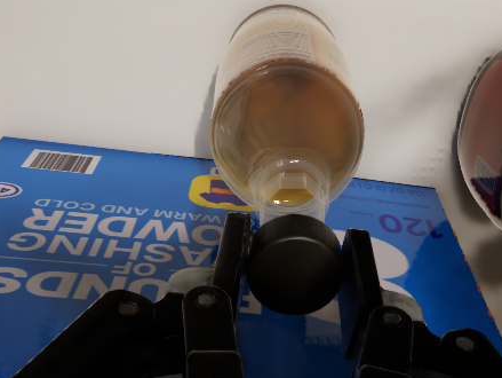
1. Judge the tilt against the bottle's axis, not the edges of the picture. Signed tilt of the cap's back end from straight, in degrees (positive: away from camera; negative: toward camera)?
-4°
